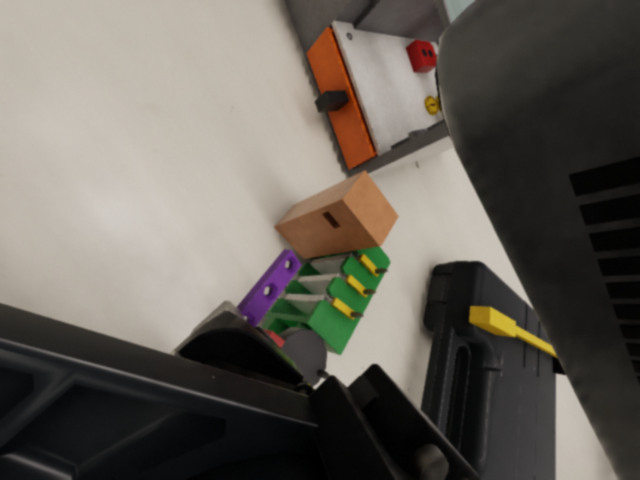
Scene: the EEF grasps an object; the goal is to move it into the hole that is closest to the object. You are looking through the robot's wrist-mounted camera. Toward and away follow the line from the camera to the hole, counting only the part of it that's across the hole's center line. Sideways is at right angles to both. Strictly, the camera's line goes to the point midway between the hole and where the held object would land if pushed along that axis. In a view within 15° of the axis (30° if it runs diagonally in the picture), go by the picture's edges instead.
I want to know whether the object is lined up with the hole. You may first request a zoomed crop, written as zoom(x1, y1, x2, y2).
zoom(220, 200, 390, 370)
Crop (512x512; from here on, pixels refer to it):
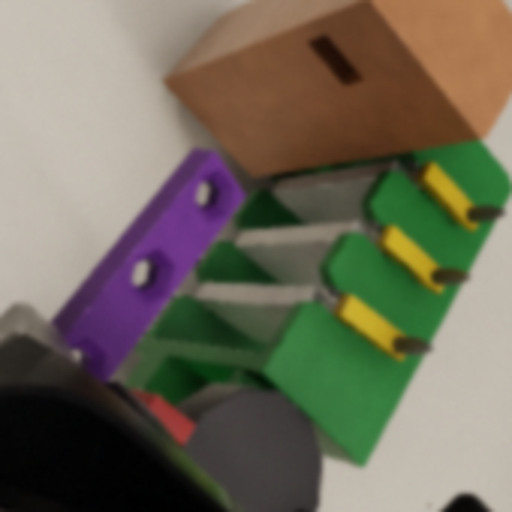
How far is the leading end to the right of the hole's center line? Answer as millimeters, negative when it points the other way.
-4.5
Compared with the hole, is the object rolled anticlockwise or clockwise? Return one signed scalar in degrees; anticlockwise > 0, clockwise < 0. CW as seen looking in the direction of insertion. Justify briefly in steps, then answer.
Across its leading end, its midline runs from x=204, y=148 to x=236, y=194
Matched to the hole, that would run from x=198, y=148 to x=242, y=194
So it's rolled about 17° clockwise
Answer: -17
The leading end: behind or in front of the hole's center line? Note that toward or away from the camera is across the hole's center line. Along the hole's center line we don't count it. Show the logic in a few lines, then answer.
Leading end at x=220, y=171, hole at x=335, y=60
Gap along the axis ≈ 35.8 mm
Pushed straight in, it lands at x=321, y=43
Its miss has a component of 5.7 px toward the viewer
Scale that way ≈ 2.81 px/mm
Offset = 5.7 / 2.81 = 2.0 mm
Answer: In front
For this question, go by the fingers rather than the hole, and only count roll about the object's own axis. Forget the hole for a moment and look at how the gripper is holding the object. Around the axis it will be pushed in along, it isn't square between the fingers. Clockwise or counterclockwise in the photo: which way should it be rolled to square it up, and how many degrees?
counterclockwise, 15 degrees
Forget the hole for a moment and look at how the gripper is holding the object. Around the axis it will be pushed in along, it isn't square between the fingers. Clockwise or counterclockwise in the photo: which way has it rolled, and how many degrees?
clockwise, 15 degrees
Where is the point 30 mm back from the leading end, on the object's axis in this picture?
x=116, y=304
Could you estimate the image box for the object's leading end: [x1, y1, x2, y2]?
[192, 146, 247, 196]
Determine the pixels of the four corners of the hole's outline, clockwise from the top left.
x=306, y=41, x=326, y=34, x=364, y=80, x=344, y=86
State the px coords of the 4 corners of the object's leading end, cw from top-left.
x=192, y=146, x=215, y=149, x=247, y=196, x=225, y=192
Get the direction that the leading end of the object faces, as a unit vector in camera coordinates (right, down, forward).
[0.51, -0.69, 0.51]
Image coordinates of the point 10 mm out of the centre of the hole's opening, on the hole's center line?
x=310, y=94
